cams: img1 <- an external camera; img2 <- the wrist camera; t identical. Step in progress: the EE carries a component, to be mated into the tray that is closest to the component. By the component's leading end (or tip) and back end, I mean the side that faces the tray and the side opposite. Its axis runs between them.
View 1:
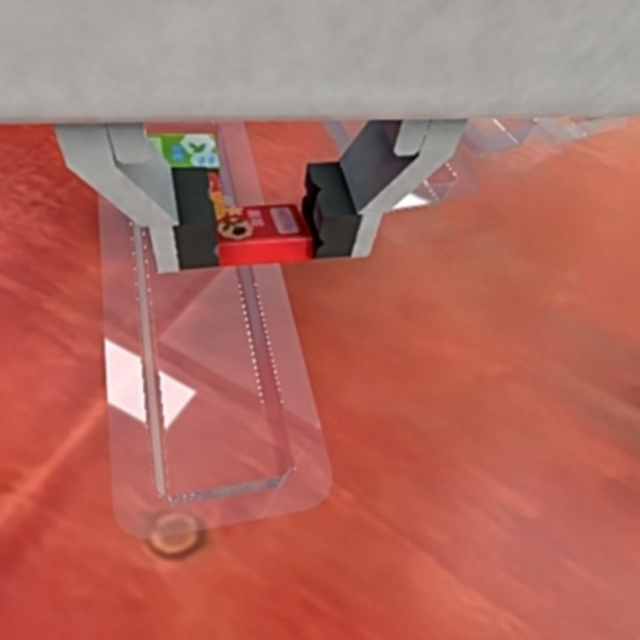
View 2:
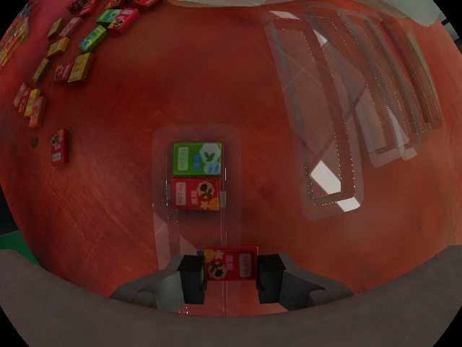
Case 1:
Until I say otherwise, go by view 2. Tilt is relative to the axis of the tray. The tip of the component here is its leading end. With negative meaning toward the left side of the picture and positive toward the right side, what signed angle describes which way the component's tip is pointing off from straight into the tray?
+2°
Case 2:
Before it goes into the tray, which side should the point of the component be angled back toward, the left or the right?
It should be angled back toward the left.
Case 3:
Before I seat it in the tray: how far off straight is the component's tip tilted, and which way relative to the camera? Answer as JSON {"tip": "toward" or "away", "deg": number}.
{"tip": "away", "deg": 10}
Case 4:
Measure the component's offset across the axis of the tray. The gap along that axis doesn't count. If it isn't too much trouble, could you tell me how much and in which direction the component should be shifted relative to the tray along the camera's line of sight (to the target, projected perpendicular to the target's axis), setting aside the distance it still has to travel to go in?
3.5 mm away from the camera
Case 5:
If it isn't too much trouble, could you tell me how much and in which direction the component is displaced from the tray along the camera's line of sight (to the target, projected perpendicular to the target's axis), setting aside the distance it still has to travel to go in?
3.5 mm toward the camera
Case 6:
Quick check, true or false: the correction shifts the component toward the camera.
False
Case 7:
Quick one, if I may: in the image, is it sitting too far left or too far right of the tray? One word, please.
right
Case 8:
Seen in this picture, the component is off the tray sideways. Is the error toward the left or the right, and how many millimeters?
Toward the right, 17.3 mm
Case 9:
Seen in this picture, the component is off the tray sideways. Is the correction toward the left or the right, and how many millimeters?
Toward the left, 17.3 mm
